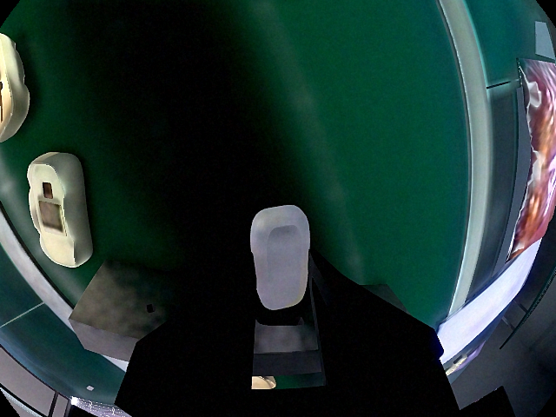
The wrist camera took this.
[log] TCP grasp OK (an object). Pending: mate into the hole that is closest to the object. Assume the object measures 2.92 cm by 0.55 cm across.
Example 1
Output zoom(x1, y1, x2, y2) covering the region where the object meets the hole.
zoom(180, 200, 380, 400)
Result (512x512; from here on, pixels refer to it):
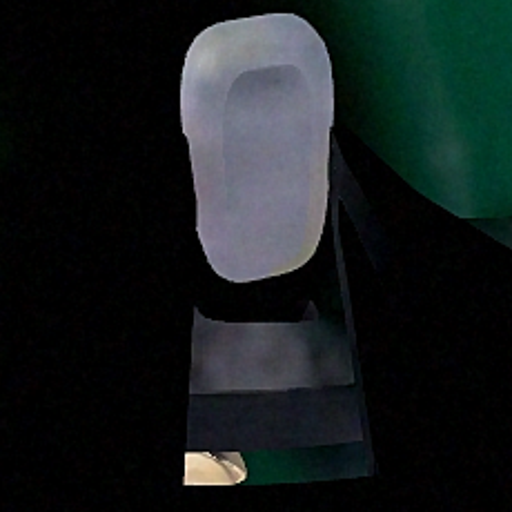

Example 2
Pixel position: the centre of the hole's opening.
[259, 310]

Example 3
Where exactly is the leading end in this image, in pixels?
[263, 272]

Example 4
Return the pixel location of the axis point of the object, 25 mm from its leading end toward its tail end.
[262, 204]

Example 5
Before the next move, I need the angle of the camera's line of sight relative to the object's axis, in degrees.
36

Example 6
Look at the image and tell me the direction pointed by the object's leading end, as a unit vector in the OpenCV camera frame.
[0.03, 0.87, 0.49]

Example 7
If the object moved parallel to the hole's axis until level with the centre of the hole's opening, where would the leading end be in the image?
[256, 292]

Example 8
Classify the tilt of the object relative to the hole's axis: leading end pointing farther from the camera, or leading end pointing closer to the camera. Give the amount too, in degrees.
12° farther

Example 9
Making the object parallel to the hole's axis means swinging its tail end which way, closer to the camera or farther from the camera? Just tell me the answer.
Farther

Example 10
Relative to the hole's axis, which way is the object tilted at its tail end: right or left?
Left

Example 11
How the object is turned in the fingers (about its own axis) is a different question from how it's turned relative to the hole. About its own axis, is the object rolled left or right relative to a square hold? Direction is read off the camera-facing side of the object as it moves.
Right

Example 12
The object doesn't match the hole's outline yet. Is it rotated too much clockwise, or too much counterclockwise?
It's rotated too much counterclockwise.

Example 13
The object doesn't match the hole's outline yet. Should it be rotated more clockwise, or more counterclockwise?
It should be rotated more clockwise.

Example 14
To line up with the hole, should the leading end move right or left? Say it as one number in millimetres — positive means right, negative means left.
2

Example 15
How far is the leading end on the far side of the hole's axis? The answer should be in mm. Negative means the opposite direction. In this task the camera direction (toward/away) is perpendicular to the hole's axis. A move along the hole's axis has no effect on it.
6

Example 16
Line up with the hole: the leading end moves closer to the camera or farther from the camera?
Closer
